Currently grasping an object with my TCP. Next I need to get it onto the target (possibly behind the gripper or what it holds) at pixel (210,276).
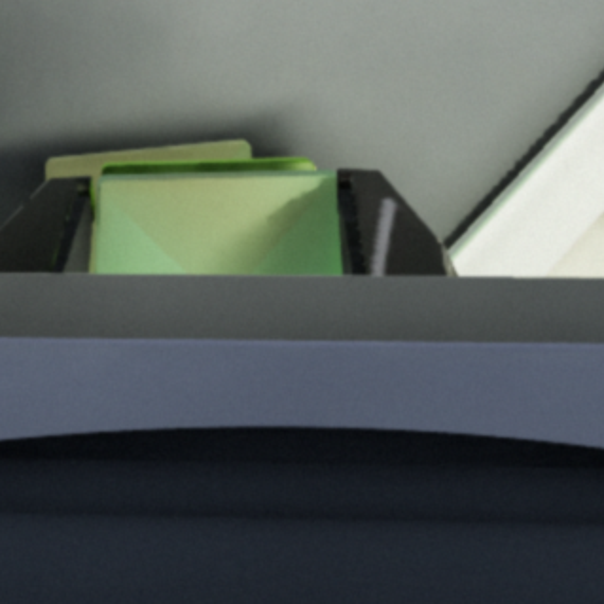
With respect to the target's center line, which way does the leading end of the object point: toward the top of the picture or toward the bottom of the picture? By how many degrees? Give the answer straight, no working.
up, 6 degrees

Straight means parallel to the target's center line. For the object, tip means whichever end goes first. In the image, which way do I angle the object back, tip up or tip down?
Tip down

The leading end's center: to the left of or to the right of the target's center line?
left

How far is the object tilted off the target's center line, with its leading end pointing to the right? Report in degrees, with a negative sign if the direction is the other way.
-2

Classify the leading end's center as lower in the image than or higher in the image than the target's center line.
higher

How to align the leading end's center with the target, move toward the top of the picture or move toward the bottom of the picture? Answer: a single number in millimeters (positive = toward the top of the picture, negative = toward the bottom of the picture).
-1.4

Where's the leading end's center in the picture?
[217, 296]

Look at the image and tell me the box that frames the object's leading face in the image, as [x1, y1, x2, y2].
[92, 168, 336, 431]

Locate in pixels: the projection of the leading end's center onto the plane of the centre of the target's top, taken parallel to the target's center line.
[204, 264]
